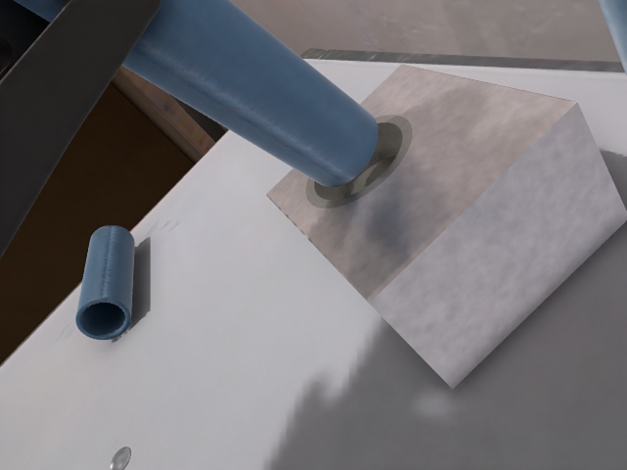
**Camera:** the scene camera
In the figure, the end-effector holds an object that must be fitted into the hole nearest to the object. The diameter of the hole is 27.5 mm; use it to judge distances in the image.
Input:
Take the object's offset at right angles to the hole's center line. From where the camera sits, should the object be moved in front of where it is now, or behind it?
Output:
behind
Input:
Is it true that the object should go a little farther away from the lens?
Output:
Yes
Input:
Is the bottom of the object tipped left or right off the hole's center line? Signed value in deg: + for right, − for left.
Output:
12
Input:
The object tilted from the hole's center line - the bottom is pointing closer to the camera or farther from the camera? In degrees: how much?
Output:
14° farther
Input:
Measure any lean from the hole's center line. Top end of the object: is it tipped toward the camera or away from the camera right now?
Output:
toward
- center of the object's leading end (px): (344, 148)
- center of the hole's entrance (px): (356, 160)
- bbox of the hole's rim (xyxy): [314, 122, 402, 199]
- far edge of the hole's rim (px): (341, 141)
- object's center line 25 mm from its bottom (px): (274, 100)
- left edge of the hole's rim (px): (315, 192)
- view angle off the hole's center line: 61°
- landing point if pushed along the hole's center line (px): (355, 162)
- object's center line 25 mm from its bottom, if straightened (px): (284, 73)
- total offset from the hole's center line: 1 mm
